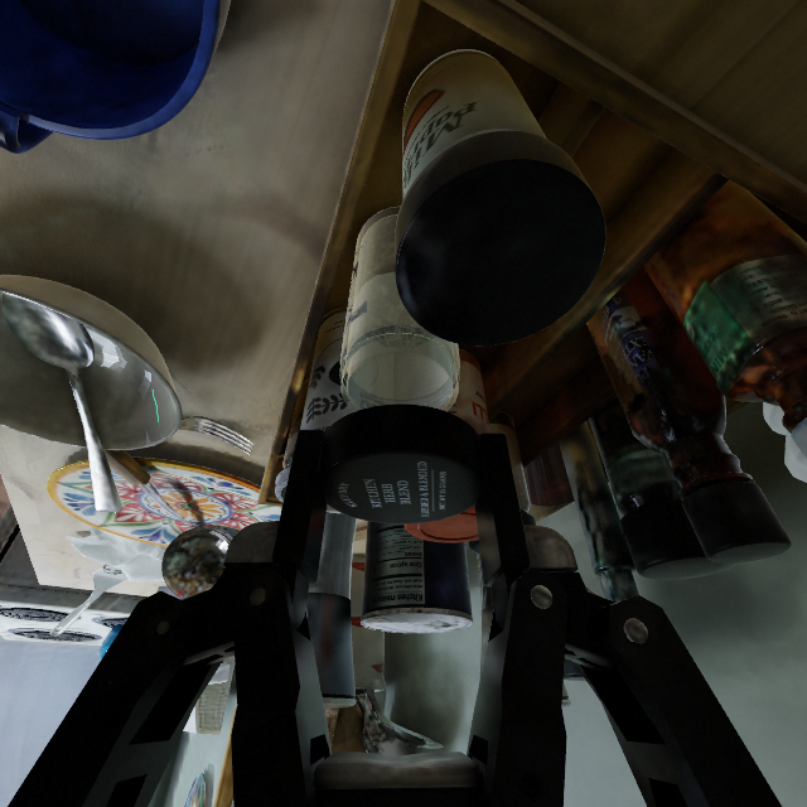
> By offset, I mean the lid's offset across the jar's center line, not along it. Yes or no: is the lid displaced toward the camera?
Yes
